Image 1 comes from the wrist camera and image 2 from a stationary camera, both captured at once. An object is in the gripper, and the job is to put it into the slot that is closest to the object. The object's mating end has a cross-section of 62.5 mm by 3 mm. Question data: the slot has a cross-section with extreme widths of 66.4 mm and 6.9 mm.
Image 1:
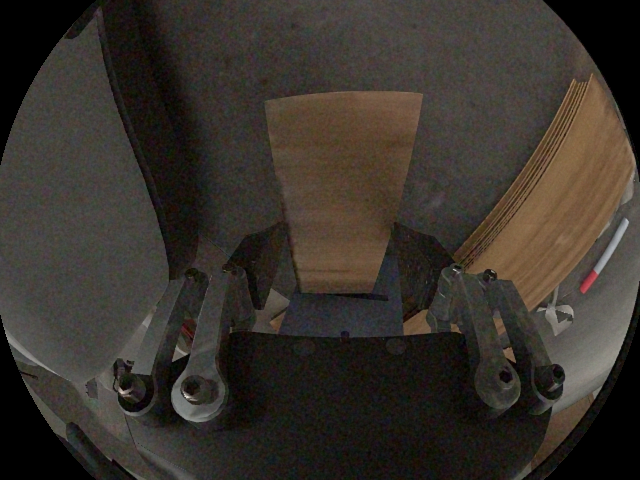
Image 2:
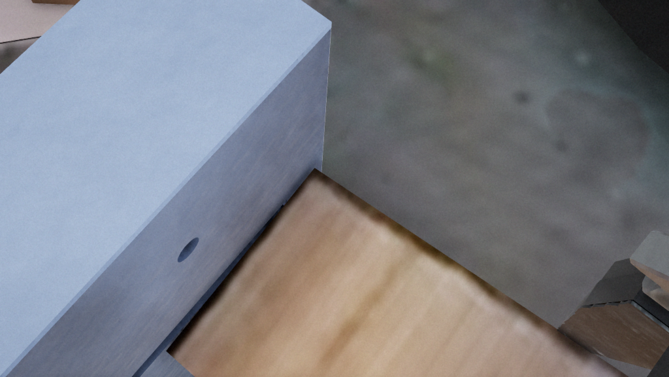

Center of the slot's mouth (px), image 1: (350, 294)
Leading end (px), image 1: (335, 292)
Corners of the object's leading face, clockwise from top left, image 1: (299, 290), (370, 291), (371, 294), (298, 293)
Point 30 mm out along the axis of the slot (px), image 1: (353, 268)
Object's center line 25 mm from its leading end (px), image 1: (336, 277)
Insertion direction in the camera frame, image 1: [0.00, 0.83, 0.56]
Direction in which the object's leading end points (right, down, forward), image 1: [0.02, 0.66, 0.75]
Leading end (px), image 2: (243, 258)
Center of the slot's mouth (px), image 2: (207, 295)
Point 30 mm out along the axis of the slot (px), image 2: (294, 366)
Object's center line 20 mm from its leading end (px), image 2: (297, 301)
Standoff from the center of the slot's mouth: 0.1 cm
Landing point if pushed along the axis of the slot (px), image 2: (239, 255)
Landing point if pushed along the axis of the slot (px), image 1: (335, 294)
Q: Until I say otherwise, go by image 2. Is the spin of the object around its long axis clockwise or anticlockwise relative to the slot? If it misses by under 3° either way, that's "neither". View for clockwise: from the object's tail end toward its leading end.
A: Anticlockwise
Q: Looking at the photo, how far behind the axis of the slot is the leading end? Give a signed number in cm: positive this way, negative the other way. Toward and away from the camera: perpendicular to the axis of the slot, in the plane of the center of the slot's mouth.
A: 0.0
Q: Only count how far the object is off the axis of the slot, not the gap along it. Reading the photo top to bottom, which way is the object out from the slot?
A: Toward the top
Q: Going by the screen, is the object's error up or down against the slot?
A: The error is up on the screen.
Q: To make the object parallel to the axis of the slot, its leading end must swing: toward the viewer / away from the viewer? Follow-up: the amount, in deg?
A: 14° toward
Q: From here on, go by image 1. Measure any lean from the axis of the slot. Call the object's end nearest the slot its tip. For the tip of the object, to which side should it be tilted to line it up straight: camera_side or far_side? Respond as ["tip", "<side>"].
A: ["tip", "camera_side"]
